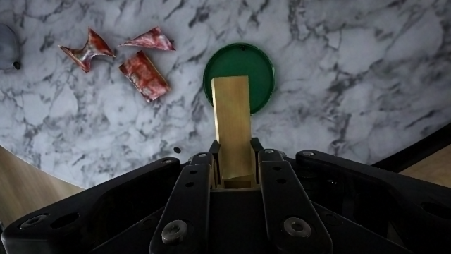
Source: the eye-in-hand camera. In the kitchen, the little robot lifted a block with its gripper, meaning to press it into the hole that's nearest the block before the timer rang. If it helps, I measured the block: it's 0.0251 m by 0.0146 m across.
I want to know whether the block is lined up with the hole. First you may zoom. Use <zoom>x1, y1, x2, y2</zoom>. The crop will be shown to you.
<zoom>130, 0, 340, 210</zoom>
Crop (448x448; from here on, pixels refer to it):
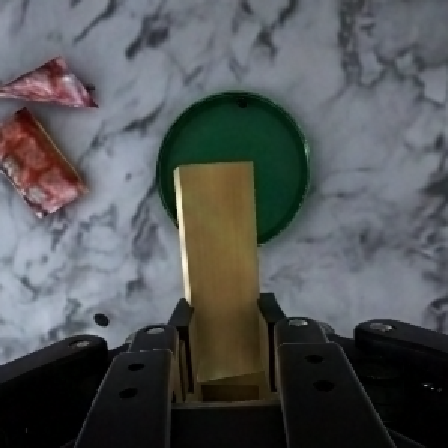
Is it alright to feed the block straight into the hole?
Not yet. Swing the block's rear end 14.2° toward the camera, pivoting on its leading end. Turn it 19.6° clockwise, as seen from its rear end. Move the block 7.8 mm away from the camera. Then push it straight in.
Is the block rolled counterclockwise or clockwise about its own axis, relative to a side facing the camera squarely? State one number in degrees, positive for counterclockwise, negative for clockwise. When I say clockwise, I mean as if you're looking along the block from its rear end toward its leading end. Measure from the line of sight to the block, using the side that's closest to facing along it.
12.9
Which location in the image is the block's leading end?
(226, 368)
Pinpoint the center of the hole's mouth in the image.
(228, 398)
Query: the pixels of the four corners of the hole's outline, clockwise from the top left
(200, 384), (258, 385), (259, 413), (195, 411)
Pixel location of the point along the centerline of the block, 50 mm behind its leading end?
(217, 239)
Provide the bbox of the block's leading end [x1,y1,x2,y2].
[191, 355, 264, 383]
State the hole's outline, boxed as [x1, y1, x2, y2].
[195, 384, 259, 413]
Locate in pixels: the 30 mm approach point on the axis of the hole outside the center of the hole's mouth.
(223, 342)
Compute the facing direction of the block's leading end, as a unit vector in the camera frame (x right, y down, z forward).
[0.08, 0.98, 0.19]
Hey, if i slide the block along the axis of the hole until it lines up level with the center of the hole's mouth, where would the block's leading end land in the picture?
(230, 412)
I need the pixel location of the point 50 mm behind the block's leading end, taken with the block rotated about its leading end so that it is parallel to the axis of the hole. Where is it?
(215, 248)
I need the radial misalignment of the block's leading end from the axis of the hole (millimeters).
7.8 mm
